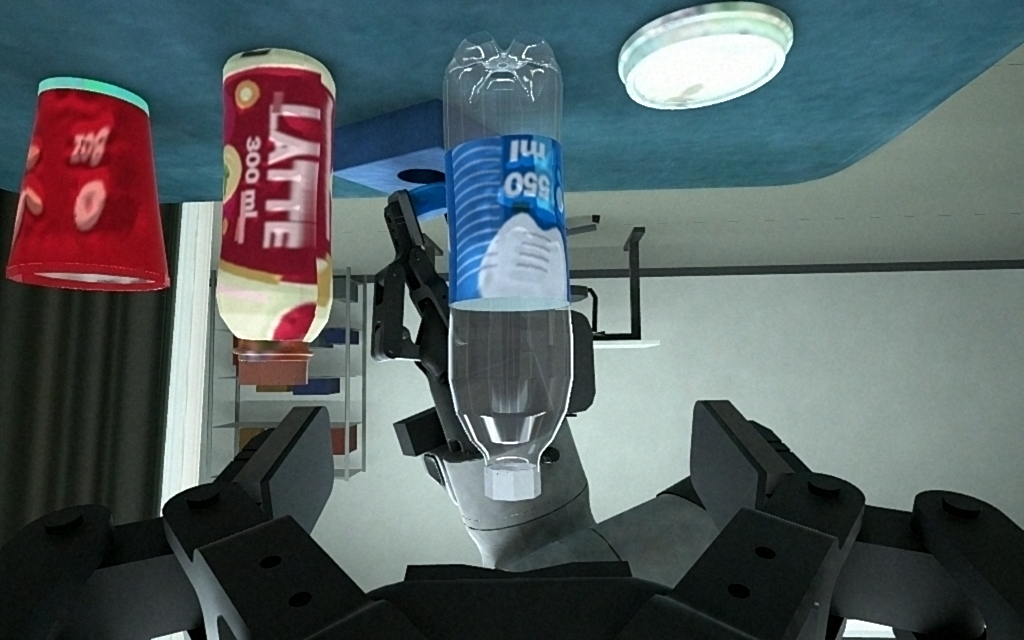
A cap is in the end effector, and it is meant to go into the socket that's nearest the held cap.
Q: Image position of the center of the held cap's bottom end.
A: [422, 190]
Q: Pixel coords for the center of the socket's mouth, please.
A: [422, 176]
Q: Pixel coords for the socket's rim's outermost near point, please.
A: [422, 168]
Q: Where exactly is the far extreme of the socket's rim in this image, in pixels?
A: [422, 183]
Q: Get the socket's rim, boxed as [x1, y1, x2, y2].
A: [397, 168, 447, 183]
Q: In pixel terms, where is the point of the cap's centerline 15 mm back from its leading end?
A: [429, 211]
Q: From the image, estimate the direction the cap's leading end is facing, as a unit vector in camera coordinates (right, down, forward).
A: [-0.33, -0.95, 0.00]
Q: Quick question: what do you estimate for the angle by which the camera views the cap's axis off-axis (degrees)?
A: 76°
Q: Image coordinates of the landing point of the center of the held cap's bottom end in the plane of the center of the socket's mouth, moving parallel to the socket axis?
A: [422, 175]
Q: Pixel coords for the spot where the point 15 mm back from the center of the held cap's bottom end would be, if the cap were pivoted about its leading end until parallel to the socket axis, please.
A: [422, 212]
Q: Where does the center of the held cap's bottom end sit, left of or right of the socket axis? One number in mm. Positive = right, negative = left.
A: 0
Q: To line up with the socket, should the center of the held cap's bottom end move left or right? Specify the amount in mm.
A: 0 mm
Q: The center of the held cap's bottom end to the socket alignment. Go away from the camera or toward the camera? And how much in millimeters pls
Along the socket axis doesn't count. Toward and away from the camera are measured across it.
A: Unclear from this view: probably between 3 mm toward and 6 mm away. A closer look or another angle would help.
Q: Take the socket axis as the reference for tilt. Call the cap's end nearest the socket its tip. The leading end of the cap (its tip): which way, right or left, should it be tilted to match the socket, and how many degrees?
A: Right, 19°
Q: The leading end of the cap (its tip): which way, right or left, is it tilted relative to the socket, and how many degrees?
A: Left, 19°
